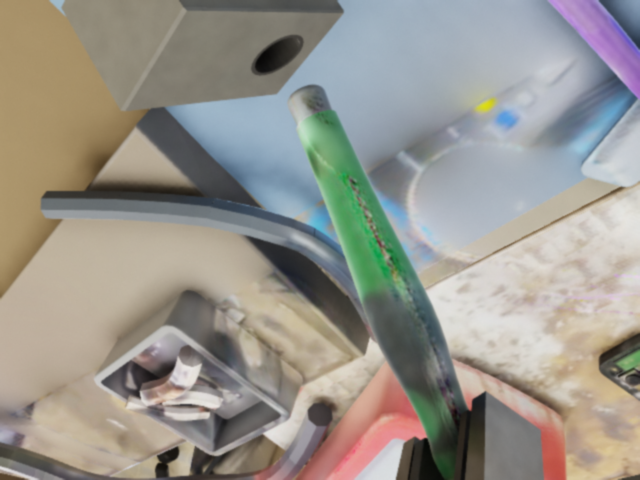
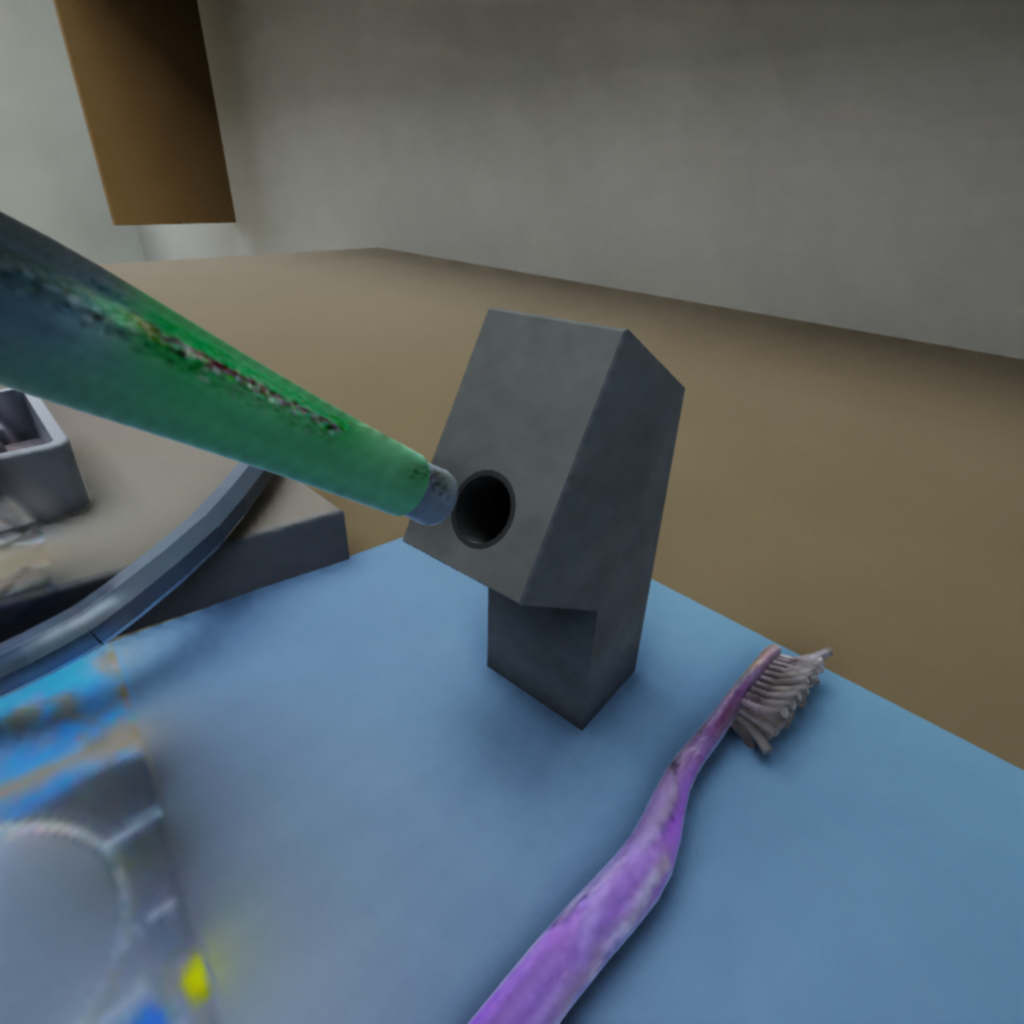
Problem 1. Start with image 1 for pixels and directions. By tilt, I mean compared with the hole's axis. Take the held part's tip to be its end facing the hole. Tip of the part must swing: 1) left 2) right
1

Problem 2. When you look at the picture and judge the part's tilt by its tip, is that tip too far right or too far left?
The tip is too far right.

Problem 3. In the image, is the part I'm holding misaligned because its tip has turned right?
Yes
